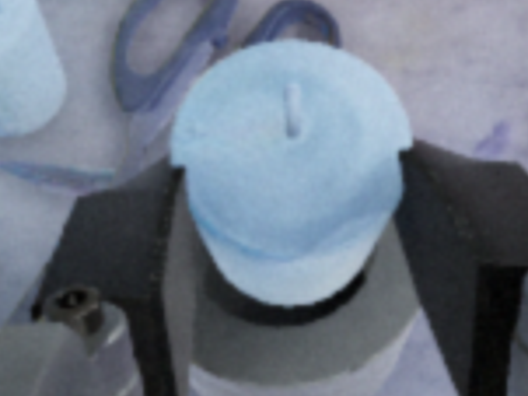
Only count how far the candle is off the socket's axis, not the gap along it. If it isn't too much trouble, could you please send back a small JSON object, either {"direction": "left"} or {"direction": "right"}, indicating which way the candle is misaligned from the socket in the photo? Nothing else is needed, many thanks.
{"direction": "right"}
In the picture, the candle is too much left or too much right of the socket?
Too much right
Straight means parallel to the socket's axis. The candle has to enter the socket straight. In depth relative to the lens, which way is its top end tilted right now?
Toward the lens
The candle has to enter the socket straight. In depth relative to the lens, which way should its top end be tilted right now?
Away from the lens
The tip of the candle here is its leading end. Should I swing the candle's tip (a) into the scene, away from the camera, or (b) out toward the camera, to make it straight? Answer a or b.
b
